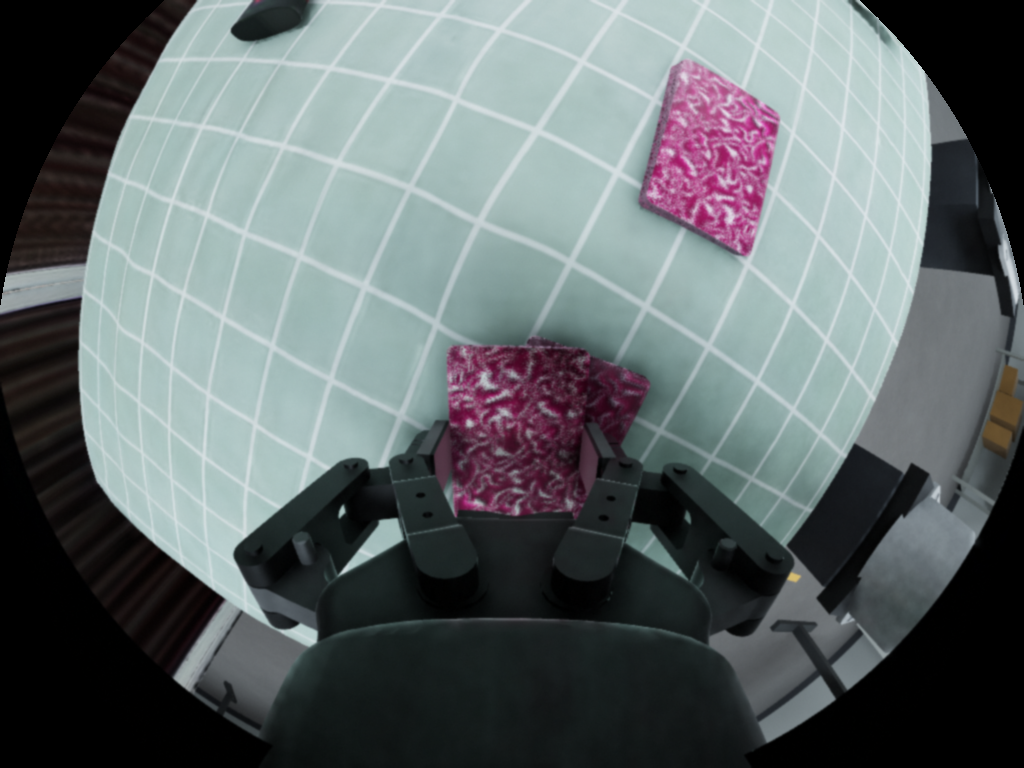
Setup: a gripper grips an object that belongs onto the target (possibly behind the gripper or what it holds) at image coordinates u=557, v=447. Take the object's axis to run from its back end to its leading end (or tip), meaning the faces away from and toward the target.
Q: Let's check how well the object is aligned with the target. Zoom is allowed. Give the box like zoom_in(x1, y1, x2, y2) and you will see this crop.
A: zoom_in(310, 40, 770, 500)
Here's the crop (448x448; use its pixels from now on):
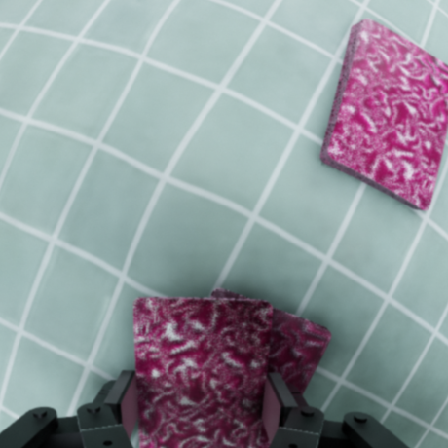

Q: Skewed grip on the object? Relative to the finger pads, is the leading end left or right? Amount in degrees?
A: 0°

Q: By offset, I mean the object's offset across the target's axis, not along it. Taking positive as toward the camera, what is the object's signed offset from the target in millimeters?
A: +6.7 mm

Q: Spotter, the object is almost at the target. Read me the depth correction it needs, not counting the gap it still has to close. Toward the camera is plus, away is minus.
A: -6.7 mm

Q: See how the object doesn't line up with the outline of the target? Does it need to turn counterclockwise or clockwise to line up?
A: clockwise

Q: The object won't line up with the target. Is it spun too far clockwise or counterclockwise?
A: It's spun 19° too far counterclockwise.

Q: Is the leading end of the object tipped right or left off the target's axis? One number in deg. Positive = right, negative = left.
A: 1

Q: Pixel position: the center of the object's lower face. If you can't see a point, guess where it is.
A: (200, 393)

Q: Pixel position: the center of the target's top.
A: (240, 396)

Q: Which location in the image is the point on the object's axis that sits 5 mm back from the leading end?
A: (200, 398)

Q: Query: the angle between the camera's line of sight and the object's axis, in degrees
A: 25

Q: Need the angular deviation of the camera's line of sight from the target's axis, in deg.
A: 27

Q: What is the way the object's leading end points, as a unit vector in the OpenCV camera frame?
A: [0.01, -0.27, 0.96]

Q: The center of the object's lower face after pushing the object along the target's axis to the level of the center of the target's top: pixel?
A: (200, 390)

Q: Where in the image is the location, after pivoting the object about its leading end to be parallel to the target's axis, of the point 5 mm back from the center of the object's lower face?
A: (200, 398)

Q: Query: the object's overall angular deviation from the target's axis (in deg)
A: 1
